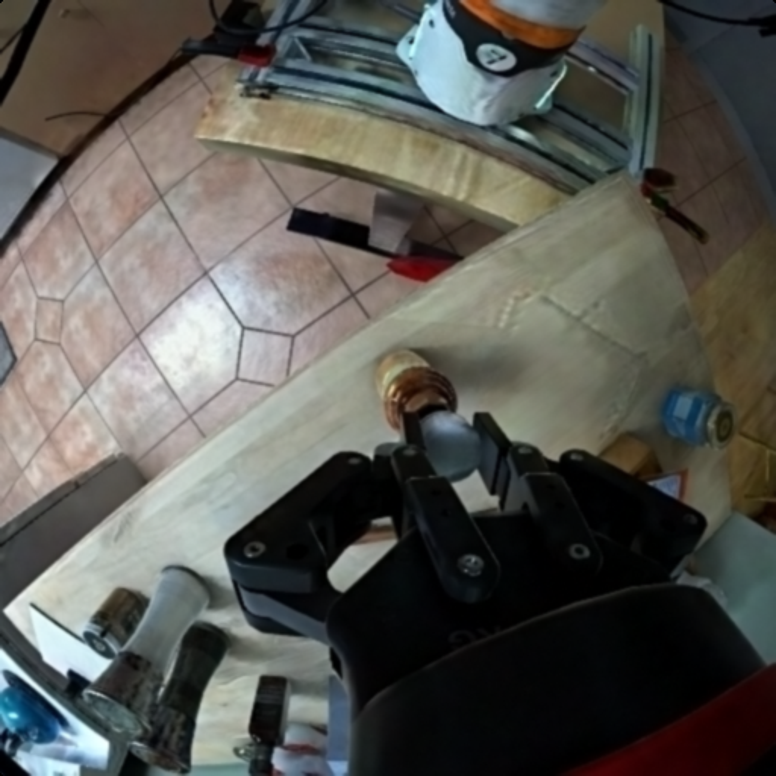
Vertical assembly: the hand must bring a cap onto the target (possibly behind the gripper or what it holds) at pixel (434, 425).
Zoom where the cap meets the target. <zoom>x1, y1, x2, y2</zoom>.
<zoom>340, 350, 500, 510</zoom>
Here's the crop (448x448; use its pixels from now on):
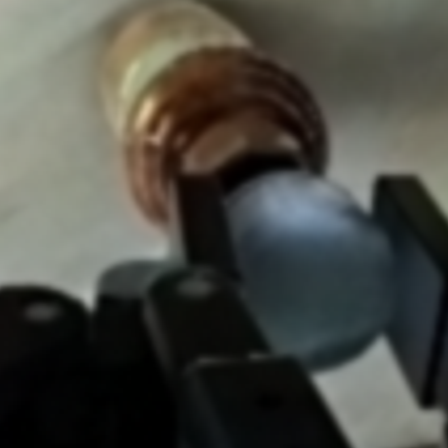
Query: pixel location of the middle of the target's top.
[265, 211]
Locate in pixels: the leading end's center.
[288, 258]
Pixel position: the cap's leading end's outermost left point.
[200, 260]
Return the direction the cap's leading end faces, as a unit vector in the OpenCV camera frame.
[-0.04, -0.09, 1.00]
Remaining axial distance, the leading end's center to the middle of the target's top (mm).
4.8 mm
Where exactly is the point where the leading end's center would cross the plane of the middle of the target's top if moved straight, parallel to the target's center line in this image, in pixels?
[282, 249]
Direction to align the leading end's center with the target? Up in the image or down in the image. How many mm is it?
up, 6.9 mm
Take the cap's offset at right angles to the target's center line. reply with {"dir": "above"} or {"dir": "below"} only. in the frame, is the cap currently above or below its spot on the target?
{"dir": "below"}
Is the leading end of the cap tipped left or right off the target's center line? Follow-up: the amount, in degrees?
right, 2°
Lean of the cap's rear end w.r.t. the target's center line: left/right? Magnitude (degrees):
left, 2°
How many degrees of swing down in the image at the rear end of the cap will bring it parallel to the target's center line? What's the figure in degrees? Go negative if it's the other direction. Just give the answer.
+6
